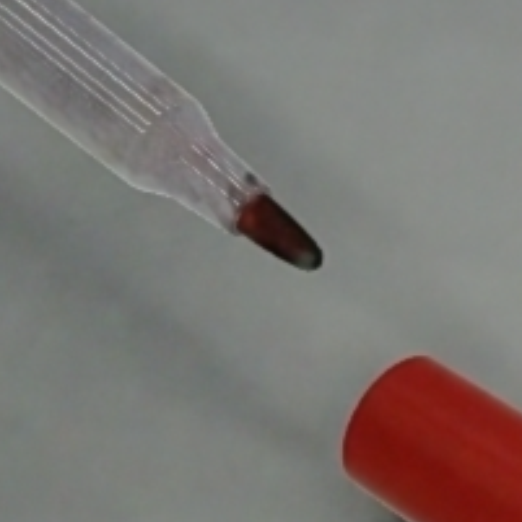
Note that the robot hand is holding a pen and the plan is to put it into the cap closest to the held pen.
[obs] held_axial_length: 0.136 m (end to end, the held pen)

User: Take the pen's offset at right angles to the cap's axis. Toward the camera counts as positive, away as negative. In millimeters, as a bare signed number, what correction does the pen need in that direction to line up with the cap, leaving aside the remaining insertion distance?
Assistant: -5.1
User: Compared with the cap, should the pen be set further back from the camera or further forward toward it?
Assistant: Further back
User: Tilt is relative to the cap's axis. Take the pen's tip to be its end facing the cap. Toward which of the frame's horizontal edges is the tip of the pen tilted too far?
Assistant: Toward the bottom edge
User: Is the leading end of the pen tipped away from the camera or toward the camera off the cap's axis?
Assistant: away
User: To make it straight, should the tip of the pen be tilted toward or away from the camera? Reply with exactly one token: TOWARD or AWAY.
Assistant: TOWARD
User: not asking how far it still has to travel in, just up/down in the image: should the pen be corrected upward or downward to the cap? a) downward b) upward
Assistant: a
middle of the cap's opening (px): x=391, y=419
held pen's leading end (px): x=319, y=265
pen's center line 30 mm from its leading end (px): x=38, y=44
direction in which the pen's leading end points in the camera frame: [0.70, 0.61, -0.37]
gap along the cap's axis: 9.3 mm
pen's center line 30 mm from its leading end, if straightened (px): x=51, y=98
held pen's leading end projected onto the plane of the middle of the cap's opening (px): x=410, y=321
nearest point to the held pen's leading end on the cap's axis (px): x=302, y=362
